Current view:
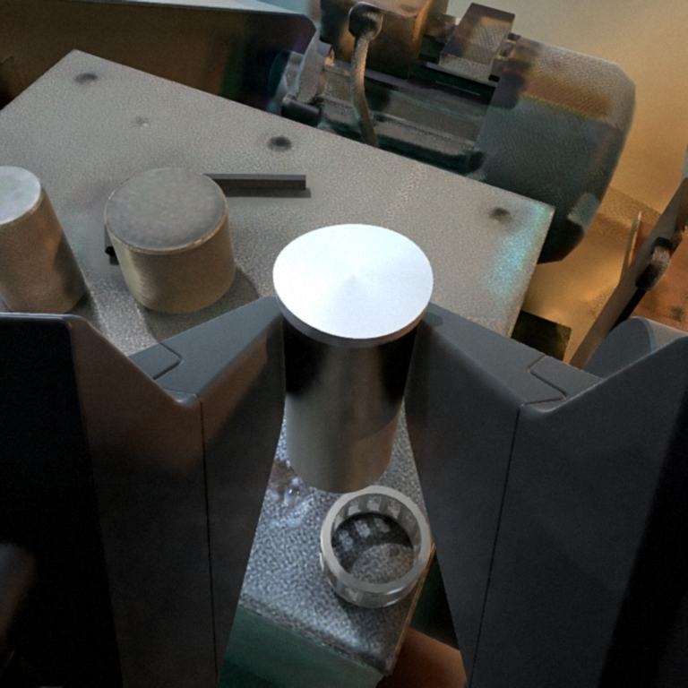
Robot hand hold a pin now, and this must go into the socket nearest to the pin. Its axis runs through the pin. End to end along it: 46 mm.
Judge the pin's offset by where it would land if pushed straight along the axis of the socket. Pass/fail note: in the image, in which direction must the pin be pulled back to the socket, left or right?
Right

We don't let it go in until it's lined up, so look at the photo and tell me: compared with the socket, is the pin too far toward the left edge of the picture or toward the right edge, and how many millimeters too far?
Toward the left edge, 11 mm

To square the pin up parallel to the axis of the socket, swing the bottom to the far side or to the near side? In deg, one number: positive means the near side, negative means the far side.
-5

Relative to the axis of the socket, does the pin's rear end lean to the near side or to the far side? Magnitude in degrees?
Far side, 5°

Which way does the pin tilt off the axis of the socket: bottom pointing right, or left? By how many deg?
Right, 1°

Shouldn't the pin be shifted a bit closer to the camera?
Yes

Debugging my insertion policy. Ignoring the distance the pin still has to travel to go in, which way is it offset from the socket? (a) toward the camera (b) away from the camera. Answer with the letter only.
b
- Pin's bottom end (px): [339, 446]
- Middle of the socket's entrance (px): [376, 536]
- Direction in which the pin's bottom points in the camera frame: [-0.05, 0.63, 0.78]
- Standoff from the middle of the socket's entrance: 31 mm
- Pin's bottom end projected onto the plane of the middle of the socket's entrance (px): [333, 505]
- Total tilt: 5°
